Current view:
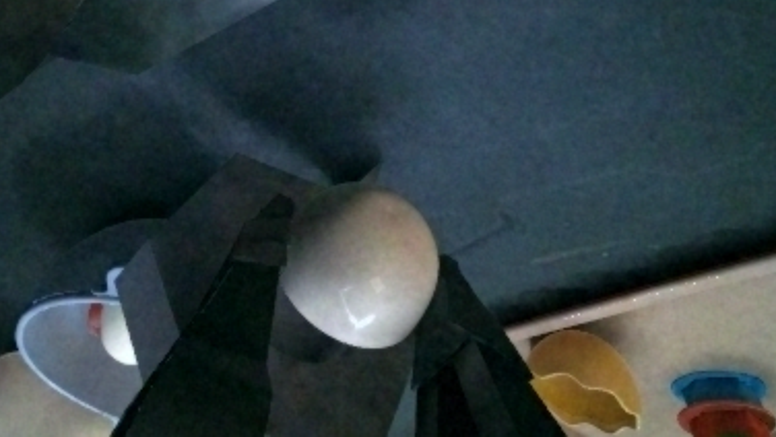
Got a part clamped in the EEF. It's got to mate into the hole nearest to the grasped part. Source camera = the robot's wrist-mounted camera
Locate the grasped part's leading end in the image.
[347, 276]
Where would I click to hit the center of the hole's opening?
[298, 288]
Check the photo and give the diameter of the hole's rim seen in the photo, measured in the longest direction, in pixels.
150
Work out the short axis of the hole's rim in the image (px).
108
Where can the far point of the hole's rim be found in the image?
[338, 259]
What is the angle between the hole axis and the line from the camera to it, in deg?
41
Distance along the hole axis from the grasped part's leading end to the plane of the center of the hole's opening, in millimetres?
19.4 mm
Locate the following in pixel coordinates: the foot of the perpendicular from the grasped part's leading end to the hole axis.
[336, 259]
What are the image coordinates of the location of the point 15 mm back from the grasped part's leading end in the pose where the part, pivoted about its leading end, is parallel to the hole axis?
[382, 251]
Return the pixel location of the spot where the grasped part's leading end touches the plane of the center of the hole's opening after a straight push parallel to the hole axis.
[306, 305]
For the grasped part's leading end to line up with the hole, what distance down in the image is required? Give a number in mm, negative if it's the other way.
-4.8
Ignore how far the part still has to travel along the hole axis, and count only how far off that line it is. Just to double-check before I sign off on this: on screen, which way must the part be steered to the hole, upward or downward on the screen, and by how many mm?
Upward, 4.8 mm
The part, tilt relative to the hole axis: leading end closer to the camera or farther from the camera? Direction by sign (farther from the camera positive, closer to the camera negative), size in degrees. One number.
4
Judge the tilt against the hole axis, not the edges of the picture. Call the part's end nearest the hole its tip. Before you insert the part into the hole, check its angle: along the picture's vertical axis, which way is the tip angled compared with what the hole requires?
Down
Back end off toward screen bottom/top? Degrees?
Toward screen top, 13°
